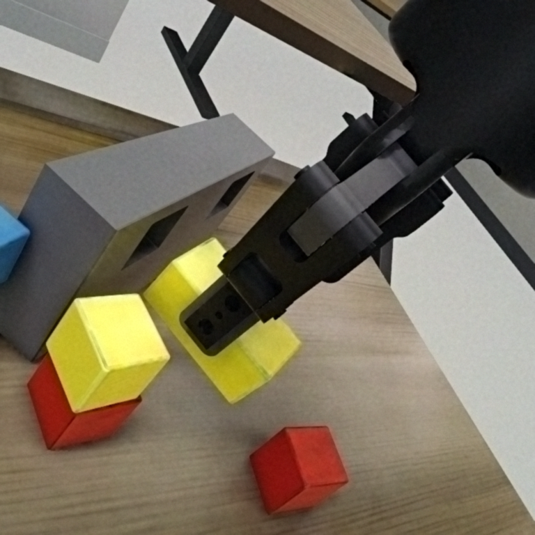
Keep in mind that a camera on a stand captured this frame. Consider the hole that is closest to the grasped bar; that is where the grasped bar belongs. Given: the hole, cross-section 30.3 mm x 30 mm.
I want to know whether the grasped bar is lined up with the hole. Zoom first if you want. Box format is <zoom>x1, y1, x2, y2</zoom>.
<zoom>30, 120, 340, 430</zoom>
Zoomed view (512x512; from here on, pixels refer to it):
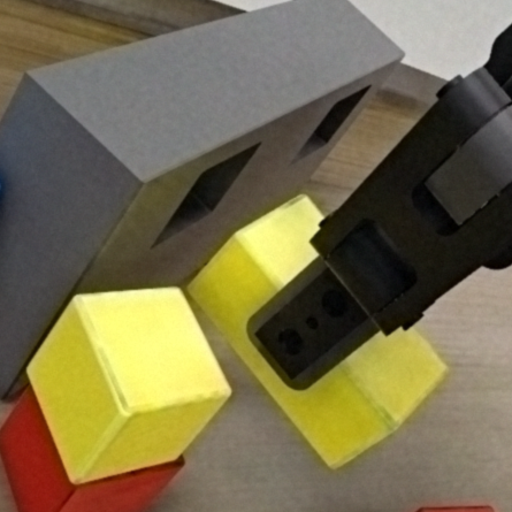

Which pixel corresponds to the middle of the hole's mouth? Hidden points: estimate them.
[207, 194]

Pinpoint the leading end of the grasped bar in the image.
[244, 239]

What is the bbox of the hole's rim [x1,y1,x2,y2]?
[148, 140, 263, 250]

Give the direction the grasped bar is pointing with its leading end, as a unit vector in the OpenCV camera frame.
[-0.64, -0.77, 0.04]

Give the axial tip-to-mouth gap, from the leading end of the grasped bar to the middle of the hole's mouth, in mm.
16

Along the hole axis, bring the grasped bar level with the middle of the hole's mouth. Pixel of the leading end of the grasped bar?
[200, 197]

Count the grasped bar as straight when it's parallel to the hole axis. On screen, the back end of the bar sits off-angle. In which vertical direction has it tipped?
Down

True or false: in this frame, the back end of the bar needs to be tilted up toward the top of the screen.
True

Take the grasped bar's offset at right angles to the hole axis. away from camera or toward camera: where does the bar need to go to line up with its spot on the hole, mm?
away from camera, 3 mm

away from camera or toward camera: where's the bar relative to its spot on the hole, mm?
toward camera, 3 mm

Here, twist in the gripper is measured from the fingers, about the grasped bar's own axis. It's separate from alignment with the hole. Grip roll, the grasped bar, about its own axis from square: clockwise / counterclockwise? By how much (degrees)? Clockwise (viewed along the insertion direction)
12 deg counterclockwise

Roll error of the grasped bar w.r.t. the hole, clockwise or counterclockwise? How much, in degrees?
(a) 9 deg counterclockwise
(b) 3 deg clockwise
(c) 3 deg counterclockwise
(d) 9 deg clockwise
a
